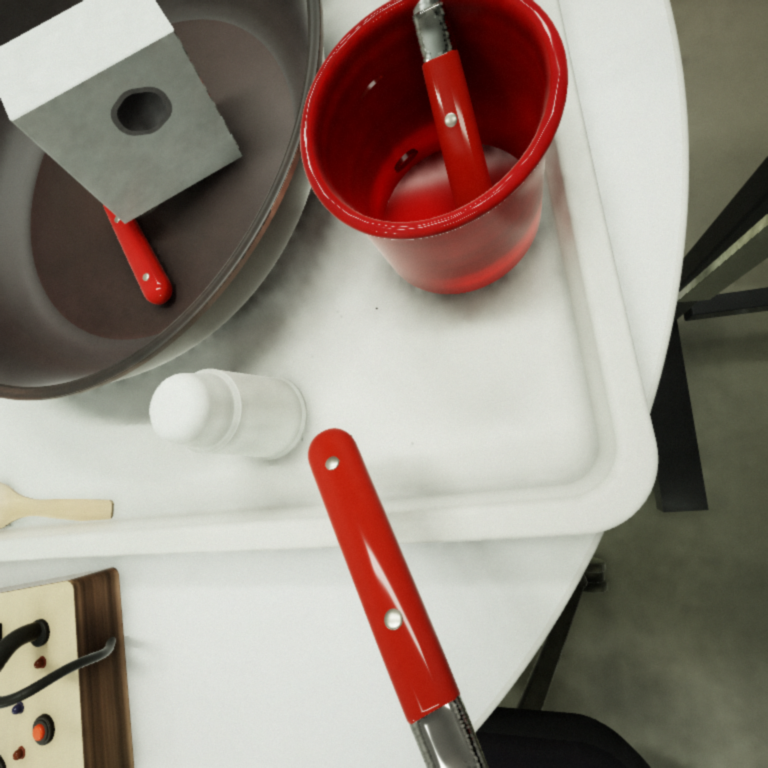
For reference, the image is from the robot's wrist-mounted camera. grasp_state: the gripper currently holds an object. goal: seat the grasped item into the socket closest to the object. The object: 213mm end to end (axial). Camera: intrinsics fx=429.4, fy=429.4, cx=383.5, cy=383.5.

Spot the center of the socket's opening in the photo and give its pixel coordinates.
[142, 112]
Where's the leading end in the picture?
[324, 433]
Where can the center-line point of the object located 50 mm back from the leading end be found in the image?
[376, 561]
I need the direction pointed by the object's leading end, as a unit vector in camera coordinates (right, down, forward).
[-0.38, -0.66, 0.64]
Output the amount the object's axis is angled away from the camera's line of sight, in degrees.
52°
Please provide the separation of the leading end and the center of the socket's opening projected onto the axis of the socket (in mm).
189.8 mm
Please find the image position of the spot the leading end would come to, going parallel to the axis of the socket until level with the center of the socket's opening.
[140, 106]
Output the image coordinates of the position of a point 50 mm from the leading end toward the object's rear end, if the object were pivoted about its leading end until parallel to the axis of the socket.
[396, 561]
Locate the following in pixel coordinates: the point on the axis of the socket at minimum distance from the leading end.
[324, 435]
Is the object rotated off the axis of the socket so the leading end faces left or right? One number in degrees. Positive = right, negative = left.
6
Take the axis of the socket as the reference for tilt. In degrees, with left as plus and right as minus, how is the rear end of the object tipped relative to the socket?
+6°
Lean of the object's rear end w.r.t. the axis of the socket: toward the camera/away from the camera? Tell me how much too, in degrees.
Toward, 23°
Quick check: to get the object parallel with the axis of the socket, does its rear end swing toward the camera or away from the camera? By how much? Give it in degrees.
Away, 23°
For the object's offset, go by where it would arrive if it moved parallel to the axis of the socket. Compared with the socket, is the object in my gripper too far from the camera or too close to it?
It's too close to the camera.
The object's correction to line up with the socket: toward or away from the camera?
Away
